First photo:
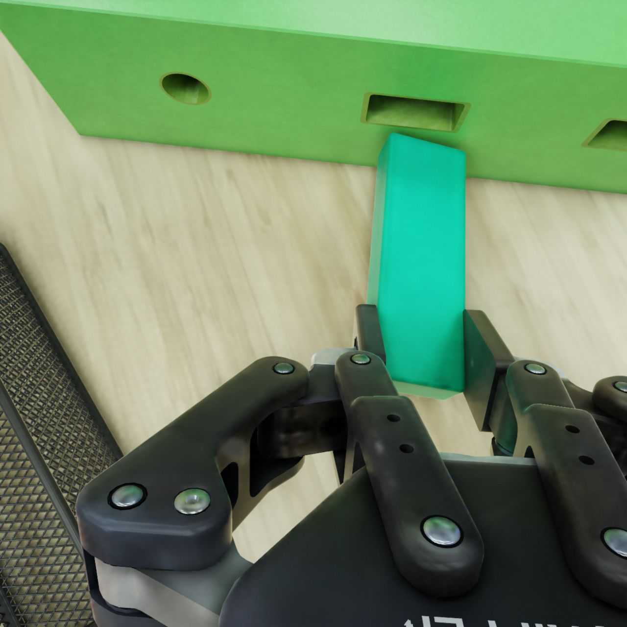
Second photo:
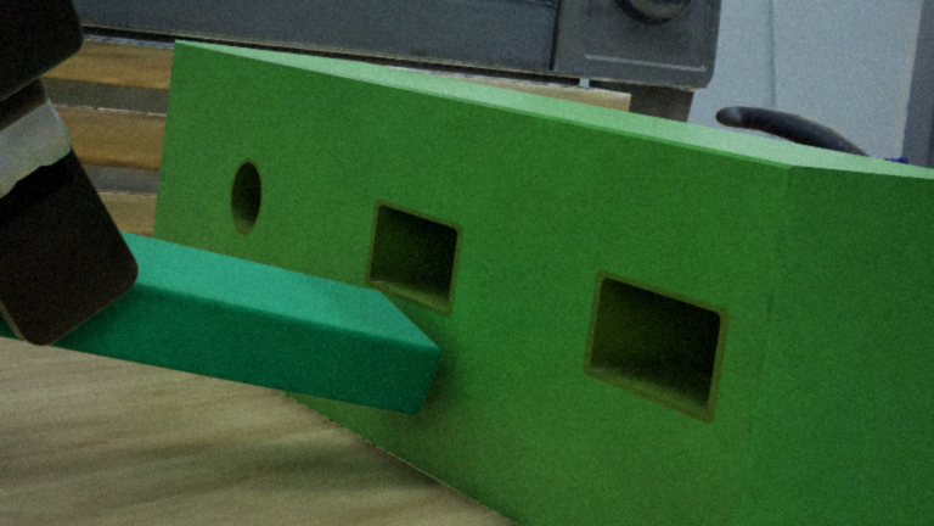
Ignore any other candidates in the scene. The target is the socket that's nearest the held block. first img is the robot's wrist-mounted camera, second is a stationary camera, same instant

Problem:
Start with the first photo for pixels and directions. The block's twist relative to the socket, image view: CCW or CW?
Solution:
CW
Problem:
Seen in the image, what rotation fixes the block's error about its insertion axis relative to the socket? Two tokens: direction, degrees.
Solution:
anticlockwise 11.9
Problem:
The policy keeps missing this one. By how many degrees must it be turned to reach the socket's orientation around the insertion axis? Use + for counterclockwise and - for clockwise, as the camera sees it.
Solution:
11.9°
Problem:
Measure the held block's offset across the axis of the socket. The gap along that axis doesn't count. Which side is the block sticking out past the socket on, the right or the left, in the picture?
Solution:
right
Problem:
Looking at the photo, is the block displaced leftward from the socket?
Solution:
No
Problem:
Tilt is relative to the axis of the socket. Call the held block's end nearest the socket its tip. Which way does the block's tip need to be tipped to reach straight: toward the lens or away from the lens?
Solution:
Toward the lens, by 9.1°.
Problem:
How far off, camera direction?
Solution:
19 mm too far from the camera.
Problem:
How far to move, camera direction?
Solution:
19 mm toward the camera.
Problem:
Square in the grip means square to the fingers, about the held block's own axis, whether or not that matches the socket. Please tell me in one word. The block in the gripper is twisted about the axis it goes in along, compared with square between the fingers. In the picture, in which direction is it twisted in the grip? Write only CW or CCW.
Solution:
CW
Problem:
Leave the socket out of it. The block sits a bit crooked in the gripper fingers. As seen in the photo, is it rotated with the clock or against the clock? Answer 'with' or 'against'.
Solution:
with
